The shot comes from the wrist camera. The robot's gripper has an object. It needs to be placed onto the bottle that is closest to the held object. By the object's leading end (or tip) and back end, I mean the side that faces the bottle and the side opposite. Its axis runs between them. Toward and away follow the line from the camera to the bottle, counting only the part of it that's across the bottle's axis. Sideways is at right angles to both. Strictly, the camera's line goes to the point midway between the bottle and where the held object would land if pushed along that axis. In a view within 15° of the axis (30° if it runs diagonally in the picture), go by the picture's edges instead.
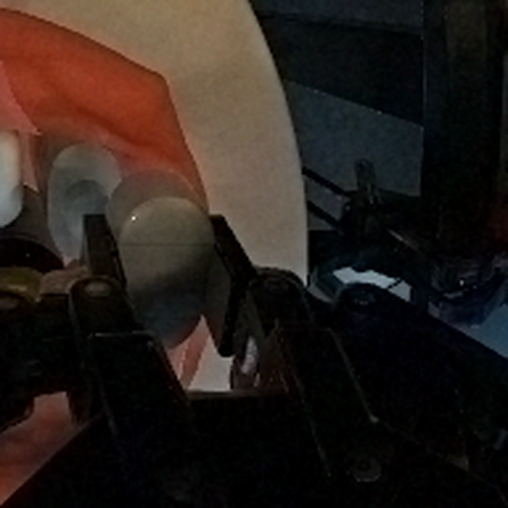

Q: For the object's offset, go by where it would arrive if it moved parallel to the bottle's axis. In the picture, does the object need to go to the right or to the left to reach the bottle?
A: It needs to go to the left.

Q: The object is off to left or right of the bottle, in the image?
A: Right

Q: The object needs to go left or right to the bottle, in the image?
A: Left

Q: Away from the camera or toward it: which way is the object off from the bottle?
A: toward

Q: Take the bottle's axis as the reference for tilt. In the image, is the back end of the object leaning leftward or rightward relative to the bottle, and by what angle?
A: Leftward, 5°

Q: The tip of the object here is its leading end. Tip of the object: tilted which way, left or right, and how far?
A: 5° to the right

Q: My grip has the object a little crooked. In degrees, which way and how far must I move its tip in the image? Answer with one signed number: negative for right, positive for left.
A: 5°
